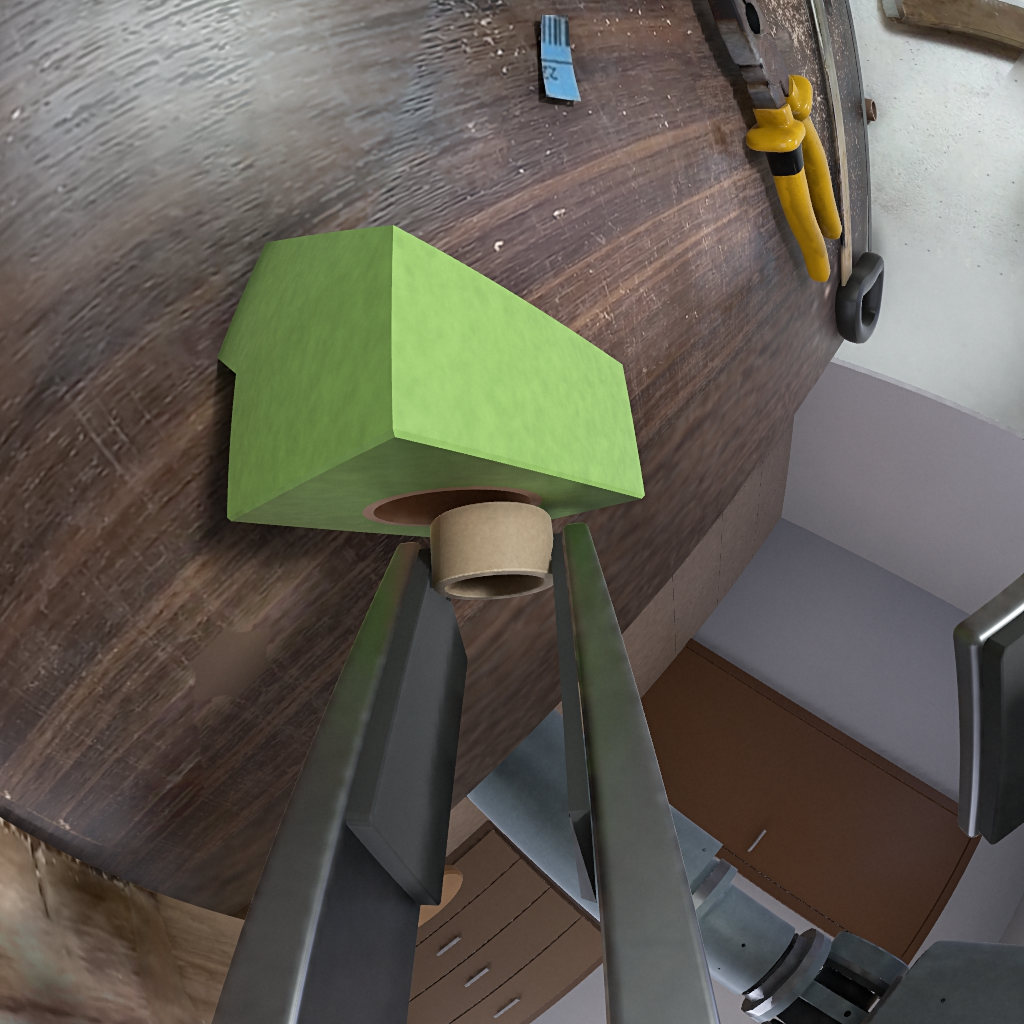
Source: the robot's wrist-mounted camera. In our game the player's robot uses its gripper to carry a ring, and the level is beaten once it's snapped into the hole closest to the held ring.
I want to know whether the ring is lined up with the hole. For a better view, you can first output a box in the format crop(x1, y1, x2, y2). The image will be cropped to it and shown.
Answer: crop(210, 310, 650, 750)
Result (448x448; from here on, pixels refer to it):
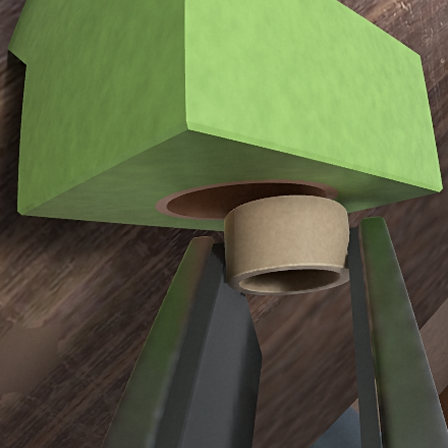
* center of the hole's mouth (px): (247, 203)
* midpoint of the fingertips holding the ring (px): (298, 298)
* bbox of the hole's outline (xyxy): [166, 182, 327, 218]
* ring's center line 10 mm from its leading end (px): (290, 276)
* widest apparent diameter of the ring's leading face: 123 px
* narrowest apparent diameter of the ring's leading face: 42 px
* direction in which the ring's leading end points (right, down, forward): [-0.09, -0.93, 0.35]
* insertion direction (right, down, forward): [-0.10, -0.98, 0.19]
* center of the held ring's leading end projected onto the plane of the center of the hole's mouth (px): (284, 204)
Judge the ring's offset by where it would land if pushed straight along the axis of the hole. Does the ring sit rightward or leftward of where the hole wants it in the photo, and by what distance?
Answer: Rightward, 6 mm
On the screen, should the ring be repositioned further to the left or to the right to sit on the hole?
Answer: It should be repositioned further to the left.
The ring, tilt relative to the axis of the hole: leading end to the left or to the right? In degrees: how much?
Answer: 1° right
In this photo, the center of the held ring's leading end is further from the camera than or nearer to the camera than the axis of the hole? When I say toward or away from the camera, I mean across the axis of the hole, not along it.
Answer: further
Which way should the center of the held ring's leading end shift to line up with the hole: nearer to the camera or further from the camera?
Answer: nearer
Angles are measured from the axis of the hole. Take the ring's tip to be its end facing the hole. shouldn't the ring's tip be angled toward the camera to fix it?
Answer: yes
